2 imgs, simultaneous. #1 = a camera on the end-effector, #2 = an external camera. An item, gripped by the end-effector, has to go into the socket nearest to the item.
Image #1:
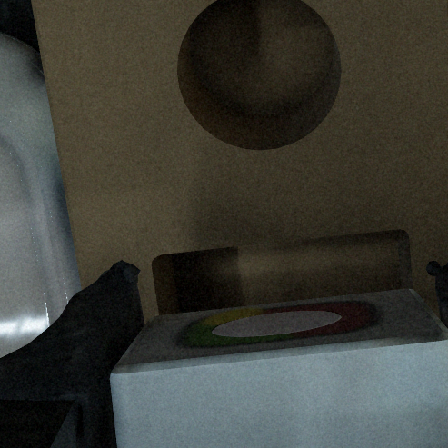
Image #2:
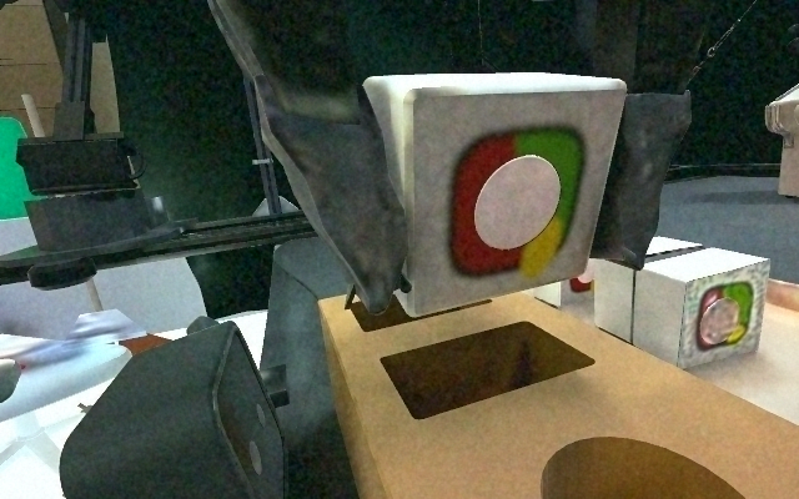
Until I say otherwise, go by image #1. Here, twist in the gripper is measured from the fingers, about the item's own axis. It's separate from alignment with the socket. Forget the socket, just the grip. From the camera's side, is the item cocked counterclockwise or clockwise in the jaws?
counterclockwise
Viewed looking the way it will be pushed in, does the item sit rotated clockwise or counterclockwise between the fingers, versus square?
counterclockwise
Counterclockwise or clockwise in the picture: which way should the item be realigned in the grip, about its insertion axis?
clockwise
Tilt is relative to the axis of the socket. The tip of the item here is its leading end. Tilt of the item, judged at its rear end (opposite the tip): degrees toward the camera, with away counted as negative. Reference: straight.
15°
